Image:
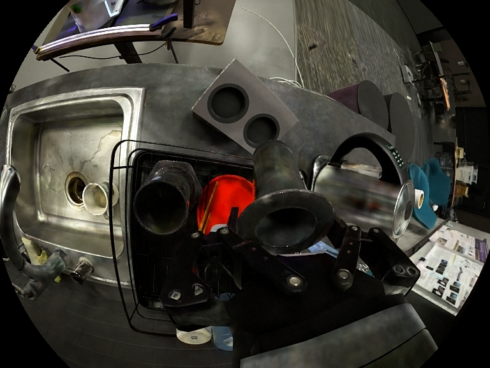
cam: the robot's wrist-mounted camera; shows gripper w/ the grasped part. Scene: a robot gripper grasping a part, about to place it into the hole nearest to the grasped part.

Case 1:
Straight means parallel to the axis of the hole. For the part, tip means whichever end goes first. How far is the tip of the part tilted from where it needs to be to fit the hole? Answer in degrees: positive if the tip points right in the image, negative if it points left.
+13°
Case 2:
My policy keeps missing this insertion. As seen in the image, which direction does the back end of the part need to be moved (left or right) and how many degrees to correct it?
Right, 13 degrees
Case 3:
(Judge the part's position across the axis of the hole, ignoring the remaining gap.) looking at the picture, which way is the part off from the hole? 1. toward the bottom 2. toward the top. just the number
1
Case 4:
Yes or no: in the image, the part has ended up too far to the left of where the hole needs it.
Yes
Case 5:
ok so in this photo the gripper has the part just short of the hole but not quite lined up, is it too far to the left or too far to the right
too far to the left
